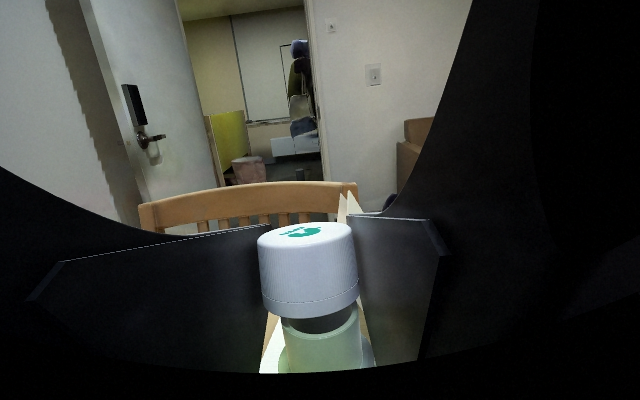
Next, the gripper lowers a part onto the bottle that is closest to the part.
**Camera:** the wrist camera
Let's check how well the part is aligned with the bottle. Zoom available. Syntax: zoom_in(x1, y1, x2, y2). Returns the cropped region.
zoom_in(220, 210, 400, 390)
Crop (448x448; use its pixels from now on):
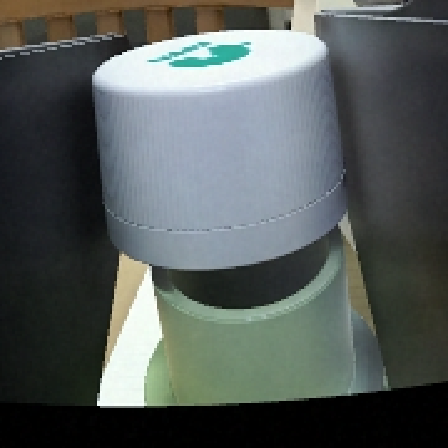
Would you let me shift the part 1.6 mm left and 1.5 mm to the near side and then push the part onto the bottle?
No. That move goes the wrong way. Swing the part's back end 11° to the near side, pivoting on its bottom. Move the part 1.6 mm right and 1.5 mm to the near side. Then slide it straight on.
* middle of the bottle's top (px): (246, 247)
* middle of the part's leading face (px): (229, 208)
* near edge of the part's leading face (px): (236, 268)
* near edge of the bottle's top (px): (257, 319)
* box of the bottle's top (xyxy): [149, 189, 344, 320]
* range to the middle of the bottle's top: 10.4 cm
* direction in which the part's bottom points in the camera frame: [0.12, 0.99, 0.12]
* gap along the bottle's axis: 5.1 mm
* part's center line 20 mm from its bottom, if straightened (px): (208, 69)
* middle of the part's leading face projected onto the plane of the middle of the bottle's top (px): (233, 241)
